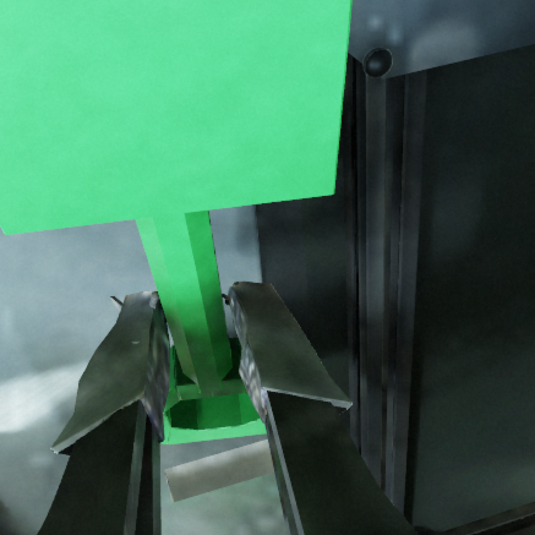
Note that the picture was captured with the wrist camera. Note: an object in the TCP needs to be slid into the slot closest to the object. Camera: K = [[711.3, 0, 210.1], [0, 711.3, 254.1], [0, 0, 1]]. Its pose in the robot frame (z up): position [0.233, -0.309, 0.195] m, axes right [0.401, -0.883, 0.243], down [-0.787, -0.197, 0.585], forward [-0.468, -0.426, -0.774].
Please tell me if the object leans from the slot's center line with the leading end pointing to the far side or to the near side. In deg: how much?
far side, 19°

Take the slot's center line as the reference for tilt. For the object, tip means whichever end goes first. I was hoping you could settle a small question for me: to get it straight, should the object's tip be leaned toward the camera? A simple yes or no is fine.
Yes

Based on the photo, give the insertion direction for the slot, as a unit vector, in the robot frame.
[-0.85, -0.53, 0.00]

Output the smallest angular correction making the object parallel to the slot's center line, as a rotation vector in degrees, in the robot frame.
[-10, 16, -3]

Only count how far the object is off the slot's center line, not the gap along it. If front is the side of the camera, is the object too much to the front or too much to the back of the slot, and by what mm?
Too much to the front, 2 mm.

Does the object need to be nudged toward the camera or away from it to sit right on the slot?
Away from it

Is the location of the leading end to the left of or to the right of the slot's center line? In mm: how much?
0 mm

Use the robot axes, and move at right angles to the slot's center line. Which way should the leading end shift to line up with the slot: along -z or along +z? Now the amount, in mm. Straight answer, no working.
-z, 2 mm

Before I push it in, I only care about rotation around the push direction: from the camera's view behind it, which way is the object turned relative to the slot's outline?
Clockwise

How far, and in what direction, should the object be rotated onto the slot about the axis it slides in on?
11 degrees counterclockwise
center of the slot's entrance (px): (231, 467)
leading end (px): (220, 420)
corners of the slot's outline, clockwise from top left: (164, 469), (286, 433), (299, 464), (171, 503)
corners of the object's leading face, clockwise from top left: (160, 409), (277, 396), (282, 432), (162, 445)
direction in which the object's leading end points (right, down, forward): [0.09, 0.53, 0.84]
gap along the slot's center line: 26 mm
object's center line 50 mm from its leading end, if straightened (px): (196, 295)
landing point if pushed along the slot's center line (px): (230, 472)
